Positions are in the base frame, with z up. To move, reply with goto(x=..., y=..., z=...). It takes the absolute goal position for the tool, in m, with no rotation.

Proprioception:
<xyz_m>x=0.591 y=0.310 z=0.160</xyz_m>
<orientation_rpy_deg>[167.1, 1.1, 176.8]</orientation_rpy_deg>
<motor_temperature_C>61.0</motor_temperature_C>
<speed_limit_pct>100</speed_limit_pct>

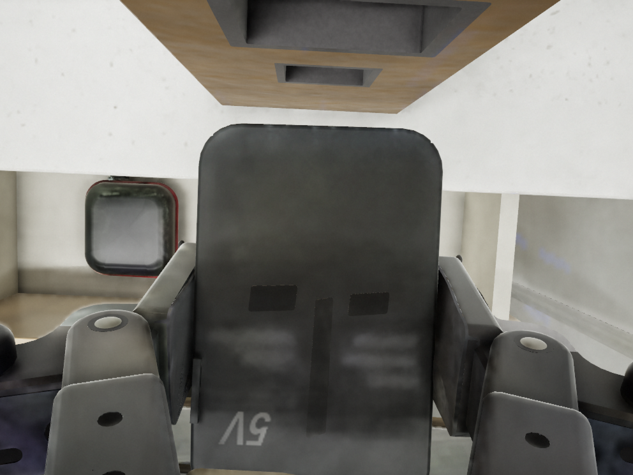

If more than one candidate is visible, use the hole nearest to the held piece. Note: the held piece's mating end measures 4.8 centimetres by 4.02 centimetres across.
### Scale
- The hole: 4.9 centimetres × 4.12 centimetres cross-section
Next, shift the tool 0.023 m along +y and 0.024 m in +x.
goto(x=0.615, y=0.333, z=0.160)
